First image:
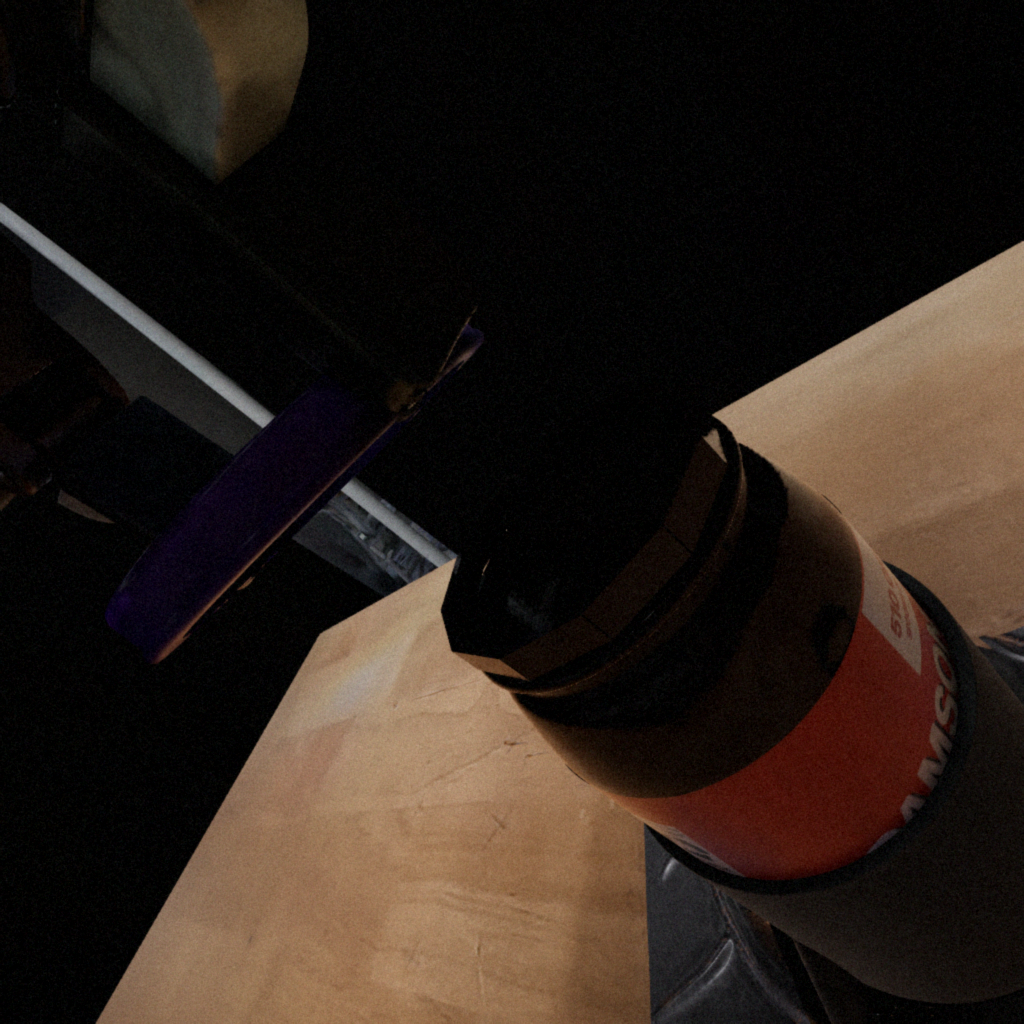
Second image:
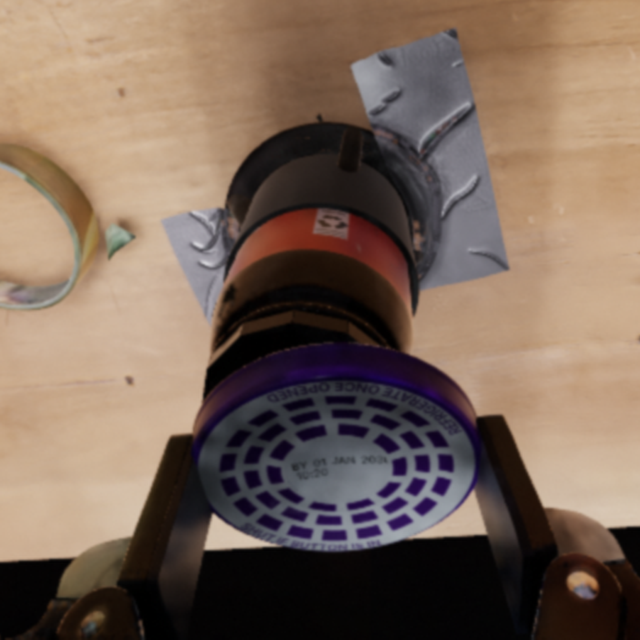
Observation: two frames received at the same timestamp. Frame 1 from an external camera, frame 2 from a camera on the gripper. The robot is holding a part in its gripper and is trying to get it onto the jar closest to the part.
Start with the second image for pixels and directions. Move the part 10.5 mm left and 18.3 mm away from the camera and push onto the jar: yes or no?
No. Tilt the part's tail end 5 deg left and 8 deg toward the camera, pivoting on its leading end. Then make that move, and push it straight on.

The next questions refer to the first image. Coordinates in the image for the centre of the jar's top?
(553, 508)

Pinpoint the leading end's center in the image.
(333, 491)

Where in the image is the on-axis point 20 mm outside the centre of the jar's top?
(471, 434)

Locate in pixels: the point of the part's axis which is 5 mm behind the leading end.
(309, 468)

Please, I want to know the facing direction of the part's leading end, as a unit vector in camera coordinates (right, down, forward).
[0.69, 0.69, 0.22]

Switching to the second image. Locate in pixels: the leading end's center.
(336, 444)

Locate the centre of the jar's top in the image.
(301, 408)

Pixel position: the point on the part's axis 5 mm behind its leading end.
(337, 462)

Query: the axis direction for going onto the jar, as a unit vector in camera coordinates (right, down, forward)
[0.03, -0.42, 0.91]

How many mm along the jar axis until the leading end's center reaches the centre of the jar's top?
31.1 mm

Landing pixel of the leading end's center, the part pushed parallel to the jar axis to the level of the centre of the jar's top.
(342, 362)

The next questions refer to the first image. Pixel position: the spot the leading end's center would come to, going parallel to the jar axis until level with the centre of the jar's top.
(478, 599)
